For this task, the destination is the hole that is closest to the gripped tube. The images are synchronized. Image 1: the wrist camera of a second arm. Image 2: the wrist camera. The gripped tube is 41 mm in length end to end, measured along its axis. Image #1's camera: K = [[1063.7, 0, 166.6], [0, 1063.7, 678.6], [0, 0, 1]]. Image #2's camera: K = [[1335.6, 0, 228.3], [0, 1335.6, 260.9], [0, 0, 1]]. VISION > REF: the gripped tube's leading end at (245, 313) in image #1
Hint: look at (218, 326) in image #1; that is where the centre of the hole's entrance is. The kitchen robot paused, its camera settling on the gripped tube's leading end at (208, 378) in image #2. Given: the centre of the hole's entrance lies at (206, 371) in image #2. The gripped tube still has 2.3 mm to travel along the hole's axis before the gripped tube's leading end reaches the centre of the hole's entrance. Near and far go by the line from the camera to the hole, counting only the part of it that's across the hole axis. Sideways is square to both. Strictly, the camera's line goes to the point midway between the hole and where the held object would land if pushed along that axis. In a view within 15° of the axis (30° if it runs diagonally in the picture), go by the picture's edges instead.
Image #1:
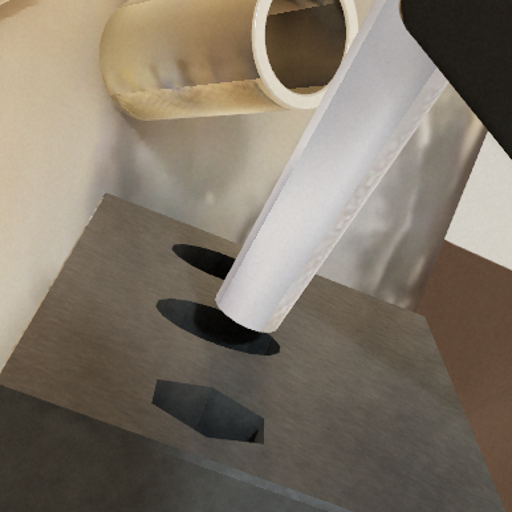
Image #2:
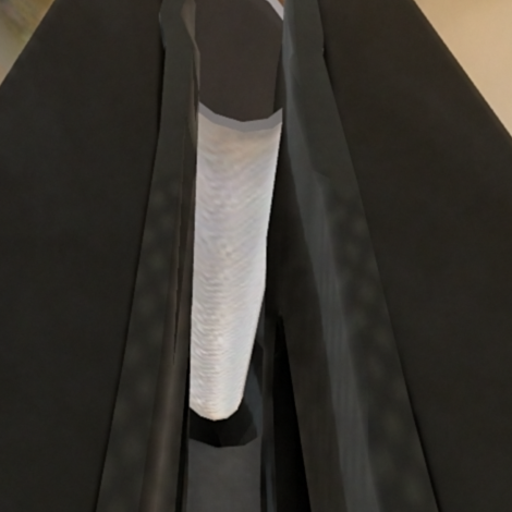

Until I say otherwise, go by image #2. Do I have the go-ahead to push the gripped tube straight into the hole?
Not yet. Tilt the gripped tube's tail end 8 degrees to the right and 18 degrees further from the camera, pivoting on its leading end. Shift the gripped tube 2 mm further from the camera. Then slide it straight in.
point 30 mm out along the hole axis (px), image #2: (358, 91)
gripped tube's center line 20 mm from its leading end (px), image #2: (216, 257)
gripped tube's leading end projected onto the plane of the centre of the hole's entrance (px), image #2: (199, 394)
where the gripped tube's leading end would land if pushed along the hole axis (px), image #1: (236, 336)
